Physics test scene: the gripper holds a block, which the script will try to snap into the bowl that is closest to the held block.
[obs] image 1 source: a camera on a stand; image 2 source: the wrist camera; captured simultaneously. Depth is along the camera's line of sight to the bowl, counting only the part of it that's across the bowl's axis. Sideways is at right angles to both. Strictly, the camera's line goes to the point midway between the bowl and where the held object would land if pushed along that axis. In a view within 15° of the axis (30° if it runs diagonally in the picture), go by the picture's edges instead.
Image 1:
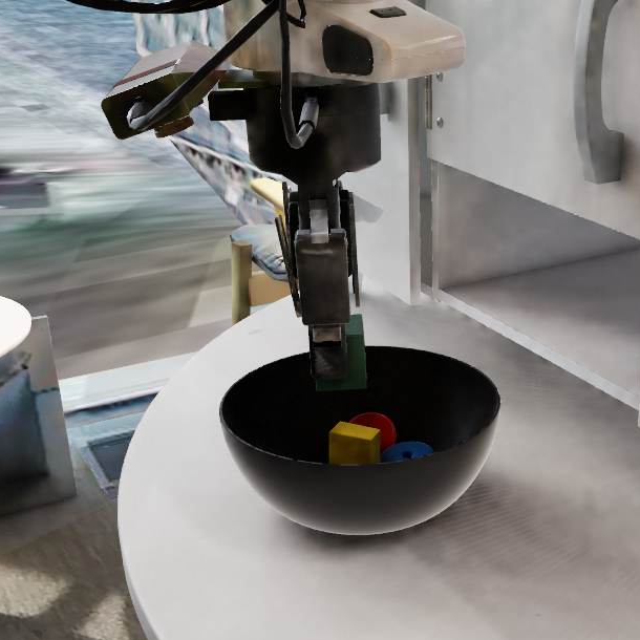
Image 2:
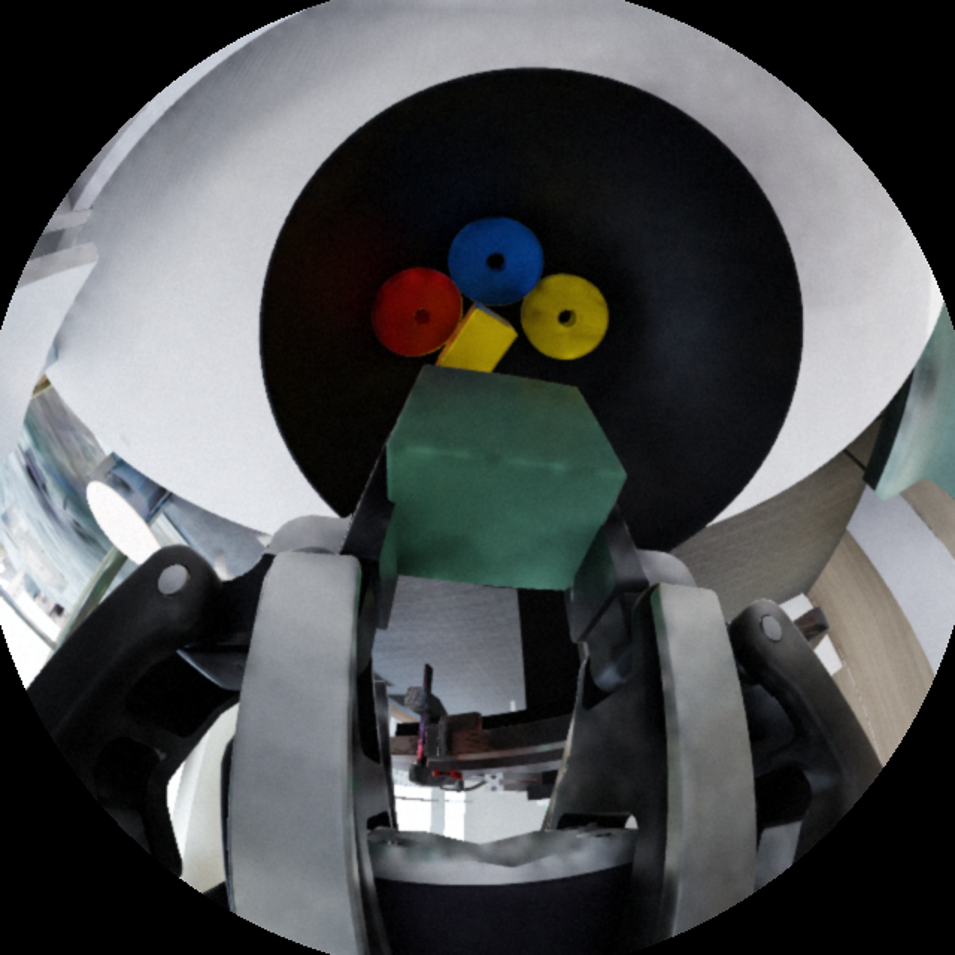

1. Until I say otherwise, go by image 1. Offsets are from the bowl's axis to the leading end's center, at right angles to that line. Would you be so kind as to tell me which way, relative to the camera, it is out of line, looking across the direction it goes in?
Away from the camera
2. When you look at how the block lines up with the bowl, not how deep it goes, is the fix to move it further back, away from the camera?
No
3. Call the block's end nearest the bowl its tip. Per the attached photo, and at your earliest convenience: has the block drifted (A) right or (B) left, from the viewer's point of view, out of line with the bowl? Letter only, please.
B
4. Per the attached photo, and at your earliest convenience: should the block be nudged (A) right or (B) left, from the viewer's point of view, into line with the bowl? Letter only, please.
A
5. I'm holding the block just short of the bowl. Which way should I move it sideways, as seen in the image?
Right.
